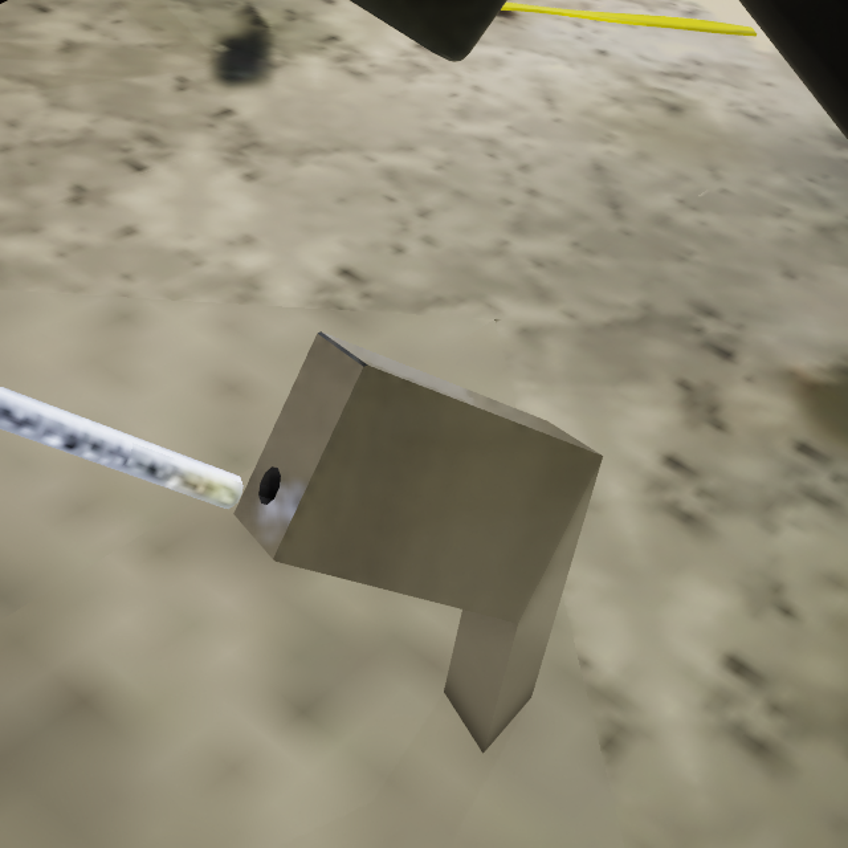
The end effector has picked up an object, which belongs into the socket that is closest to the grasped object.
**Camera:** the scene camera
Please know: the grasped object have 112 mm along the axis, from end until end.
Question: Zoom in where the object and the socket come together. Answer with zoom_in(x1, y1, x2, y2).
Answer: zoom_in(100, 400, 350, 650)
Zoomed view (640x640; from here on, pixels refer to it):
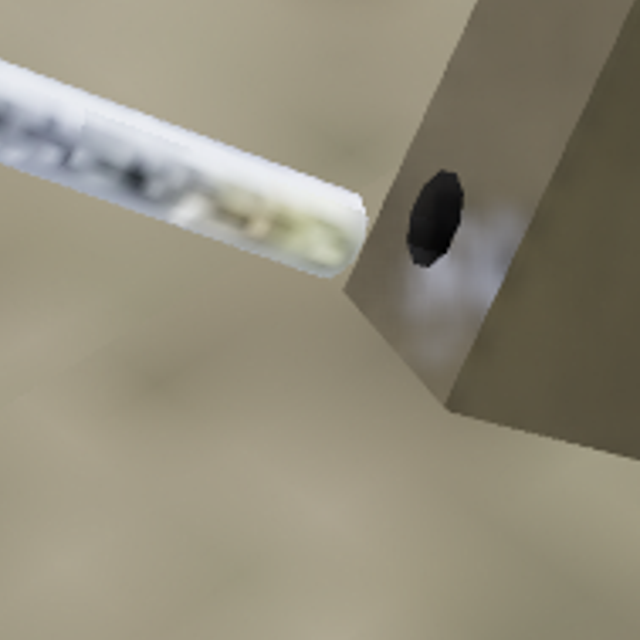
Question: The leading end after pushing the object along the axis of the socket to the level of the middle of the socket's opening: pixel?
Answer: (403, 254)
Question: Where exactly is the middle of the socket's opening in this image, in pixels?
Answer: (435, 218)
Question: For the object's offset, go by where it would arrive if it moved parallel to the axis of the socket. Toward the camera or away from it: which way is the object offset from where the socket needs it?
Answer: Away
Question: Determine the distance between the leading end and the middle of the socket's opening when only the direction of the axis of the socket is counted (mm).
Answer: 5 mm
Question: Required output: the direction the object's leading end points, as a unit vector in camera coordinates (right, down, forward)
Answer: [0.73, 0.33, 0.60]
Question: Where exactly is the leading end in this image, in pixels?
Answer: (344, 237)
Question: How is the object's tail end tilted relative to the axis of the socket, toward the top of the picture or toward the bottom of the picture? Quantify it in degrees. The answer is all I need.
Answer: up, 3 deg
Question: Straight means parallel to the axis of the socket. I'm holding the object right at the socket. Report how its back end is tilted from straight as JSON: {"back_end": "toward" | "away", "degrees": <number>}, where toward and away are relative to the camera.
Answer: {"back_end": "toward", "degrees": 2}
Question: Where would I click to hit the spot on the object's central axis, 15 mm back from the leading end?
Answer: (159, 170)
